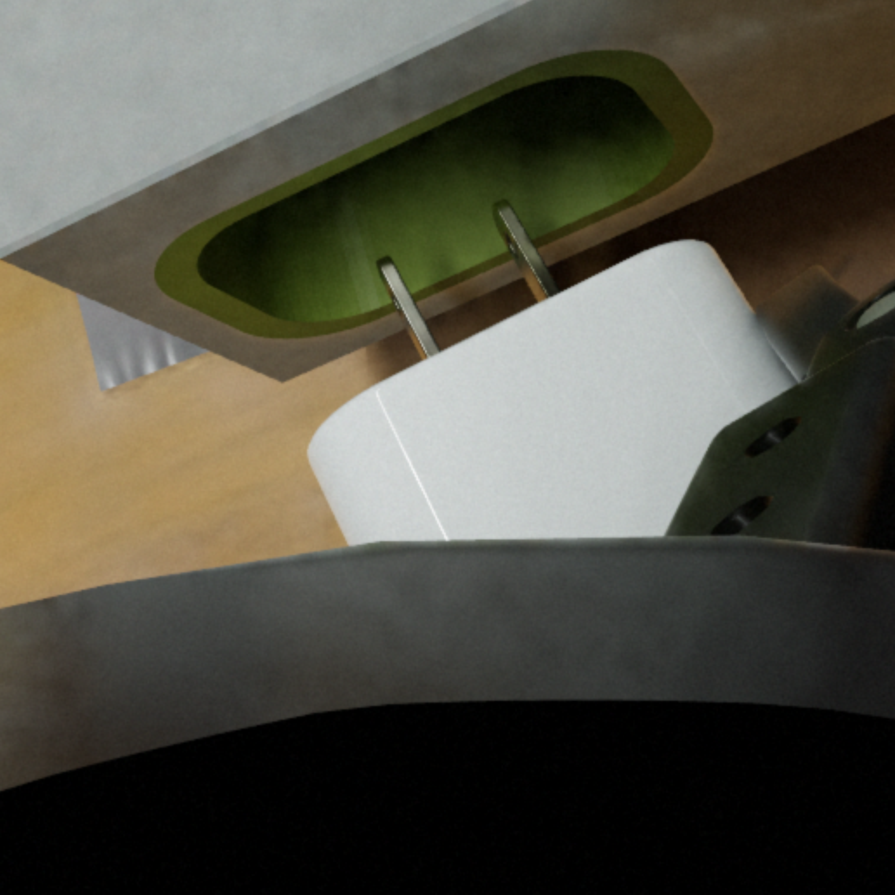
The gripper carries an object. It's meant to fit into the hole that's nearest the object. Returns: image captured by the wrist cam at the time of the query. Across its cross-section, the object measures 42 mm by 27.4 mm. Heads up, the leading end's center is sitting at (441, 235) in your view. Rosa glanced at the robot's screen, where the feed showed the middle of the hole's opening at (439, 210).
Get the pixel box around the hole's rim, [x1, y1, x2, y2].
[200, 76, 674, 320]
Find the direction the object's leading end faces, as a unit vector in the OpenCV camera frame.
[-0.44, -0.78, 0.44]
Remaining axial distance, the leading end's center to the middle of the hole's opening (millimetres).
3 mm
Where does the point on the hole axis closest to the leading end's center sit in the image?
(447, 234)
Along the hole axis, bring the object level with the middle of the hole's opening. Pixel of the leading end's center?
(433, 211)
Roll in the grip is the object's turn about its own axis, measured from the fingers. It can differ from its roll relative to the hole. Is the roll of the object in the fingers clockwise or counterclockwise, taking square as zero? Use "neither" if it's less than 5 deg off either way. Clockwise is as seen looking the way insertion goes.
clockwise
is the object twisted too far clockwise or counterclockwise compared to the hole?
clockwise
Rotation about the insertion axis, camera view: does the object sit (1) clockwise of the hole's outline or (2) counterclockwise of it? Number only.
1
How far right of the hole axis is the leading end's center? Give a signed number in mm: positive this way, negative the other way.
-1
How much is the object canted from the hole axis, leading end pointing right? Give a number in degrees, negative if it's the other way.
-11
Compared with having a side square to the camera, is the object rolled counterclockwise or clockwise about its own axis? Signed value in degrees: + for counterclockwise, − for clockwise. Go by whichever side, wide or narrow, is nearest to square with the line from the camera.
-7
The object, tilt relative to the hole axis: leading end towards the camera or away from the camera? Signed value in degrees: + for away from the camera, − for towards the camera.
1
